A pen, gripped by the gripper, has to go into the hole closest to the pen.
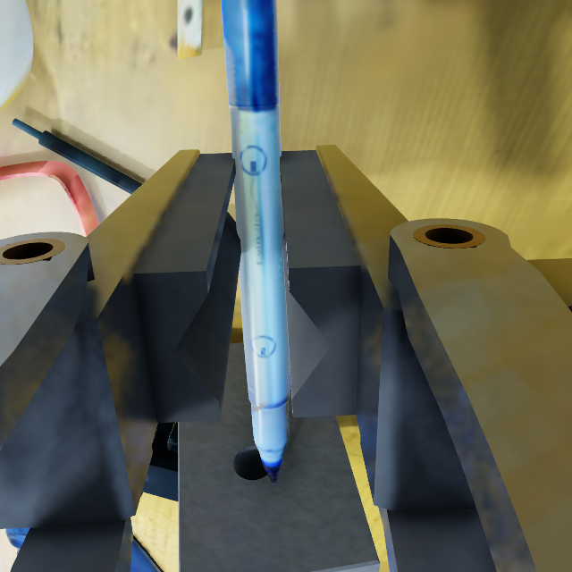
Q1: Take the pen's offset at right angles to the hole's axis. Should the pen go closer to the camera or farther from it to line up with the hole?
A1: Farther
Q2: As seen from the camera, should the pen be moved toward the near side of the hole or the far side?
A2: far
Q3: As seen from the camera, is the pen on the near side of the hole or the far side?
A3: near
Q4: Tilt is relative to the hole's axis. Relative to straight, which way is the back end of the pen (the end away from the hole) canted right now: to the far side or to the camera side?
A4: Far side
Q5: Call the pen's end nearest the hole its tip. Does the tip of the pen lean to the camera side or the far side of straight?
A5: It leans to the camera side, by 11°.
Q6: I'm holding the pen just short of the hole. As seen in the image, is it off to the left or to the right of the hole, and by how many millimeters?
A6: To the right, 5.1 mm
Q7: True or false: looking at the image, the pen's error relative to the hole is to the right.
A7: True
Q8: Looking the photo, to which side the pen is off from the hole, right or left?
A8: Right
